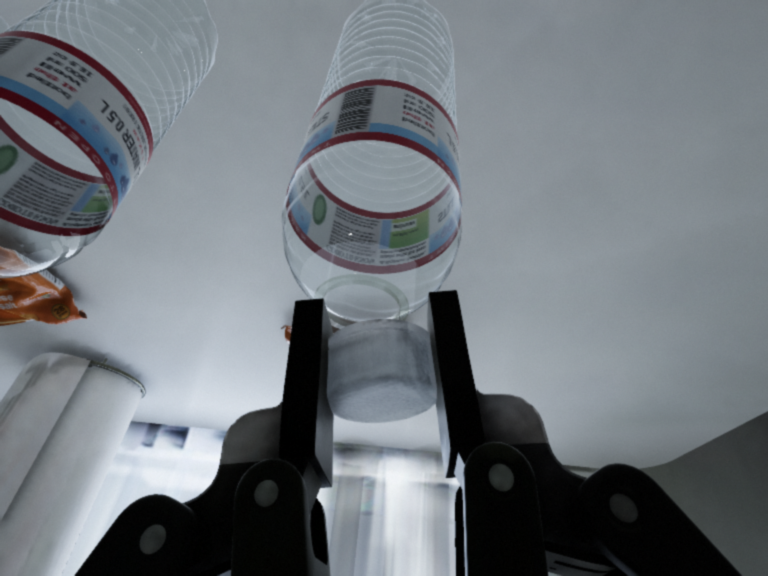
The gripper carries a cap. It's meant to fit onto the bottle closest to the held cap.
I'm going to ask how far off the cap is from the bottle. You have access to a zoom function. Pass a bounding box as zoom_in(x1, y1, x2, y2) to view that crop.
zoom_in(230, 180, 510, 460)
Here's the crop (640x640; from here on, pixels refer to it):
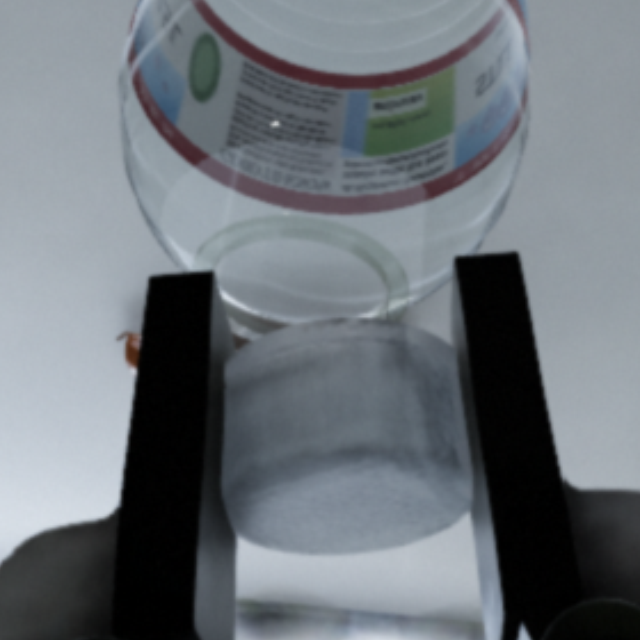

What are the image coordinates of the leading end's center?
(340, 388)

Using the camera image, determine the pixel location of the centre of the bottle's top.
(299, 294)

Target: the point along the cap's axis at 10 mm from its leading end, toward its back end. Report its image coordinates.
(346, 470)

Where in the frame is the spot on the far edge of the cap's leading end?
(331, 447)

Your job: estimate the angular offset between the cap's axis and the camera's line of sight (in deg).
60

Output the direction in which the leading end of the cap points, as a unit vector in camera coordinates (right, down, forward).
[-0.07, -0.78, 0.62]

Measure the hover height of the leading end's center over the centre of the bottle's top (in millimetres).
20.8

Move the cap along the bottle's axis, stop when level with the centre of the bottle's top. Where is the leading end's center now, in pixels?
(354, 245)

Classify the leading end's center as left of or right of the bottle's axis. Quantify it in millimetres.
6.4 mm right

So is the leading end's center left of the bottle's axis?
no

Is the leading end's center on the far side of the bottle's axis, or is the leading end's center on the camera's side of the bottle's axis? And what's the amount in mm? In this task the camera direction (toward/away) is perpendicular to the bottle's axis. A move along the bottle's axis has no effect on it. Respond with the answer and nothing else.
12.1 mm to the camera's side

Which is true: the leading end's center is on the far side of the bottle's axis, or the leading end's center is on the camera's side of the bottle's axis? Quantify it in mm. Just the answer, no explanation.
12.1 mm to the camera's side

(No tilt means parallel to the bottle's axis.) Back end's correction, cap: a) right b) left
b

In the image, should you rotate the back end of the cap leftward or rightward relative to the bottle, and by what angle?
Leftward, 8°
